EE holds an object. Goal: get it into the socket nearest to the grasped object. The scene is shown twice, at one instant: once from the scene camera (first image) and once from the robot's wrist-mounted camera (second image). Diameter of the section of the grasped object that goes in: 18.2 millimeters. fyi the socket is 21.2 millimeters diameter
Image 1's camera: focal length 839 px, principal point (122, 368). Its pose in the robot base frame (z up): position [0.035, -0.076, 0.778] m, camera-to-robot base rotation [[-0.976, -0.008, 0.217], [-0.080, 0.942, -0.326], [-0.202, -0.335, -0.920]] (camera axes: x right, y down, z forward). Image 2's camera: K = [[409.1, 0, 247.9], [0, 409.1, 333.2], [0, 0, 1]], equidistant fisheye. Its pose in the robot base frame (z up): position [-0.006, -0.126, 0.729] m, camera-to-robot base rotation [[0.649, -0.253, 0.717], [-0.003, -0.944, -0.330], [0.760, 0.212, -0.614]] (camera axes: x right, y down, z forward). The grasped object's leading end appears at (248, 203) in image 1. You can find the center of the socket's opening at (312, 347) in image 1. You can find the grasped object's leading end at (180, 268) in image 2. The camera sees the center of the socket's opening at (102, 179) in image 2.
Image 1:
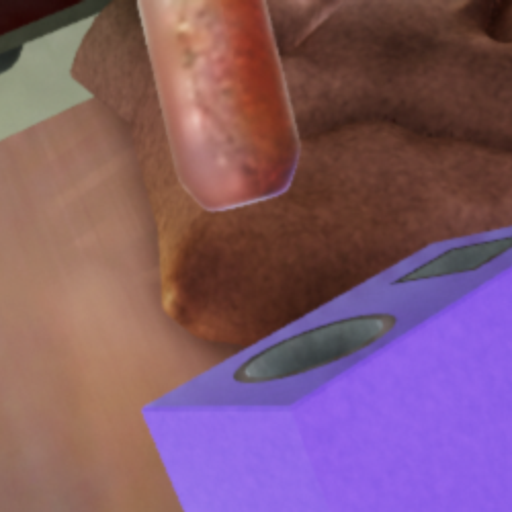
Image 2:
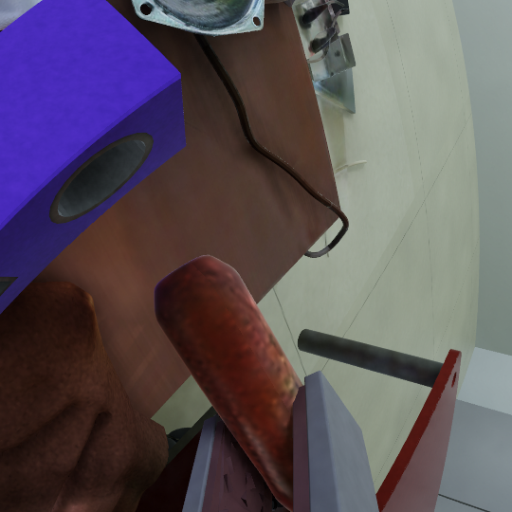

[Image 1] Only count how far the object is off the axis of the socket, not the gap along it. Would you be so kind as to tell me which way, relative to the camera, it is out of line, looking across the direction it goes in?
Away from the camera

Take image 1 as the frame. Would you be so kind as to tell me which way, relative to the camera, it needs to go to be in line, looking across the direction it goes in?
Toward the camera

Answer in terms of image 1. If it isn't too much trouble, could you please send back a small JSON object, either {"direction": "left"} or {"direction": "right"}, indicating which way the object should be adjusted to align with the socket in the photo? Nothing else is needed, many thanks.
{"direction": "right"}

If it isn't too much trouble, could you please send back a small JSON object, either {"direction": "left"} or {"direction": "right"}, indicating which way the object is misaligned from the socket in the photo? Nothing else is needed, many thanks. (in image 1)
{"direction": "left"}

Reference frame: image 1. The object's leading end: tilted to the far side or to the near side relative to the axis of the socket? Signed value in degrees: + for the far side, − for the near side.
-5
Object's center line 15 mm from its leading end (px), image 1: (224, 101)
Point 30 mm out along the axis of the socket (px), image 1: (240, 157)
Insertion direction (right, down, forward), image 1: [0.39, 0.91, 0.17]
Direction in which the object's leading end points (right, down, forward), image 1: [0.24, 0.96, 0.10]
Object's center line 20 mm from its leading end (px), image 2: (232, 356)
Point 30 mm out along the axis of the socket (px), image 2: (200, 296)
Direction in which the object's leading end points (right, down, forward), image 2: [-0.50, -0.85, -0.16]
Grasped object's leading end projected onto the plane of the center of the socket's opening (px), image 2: (105, 179)
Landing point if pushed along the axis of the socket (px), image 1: (303, 349)
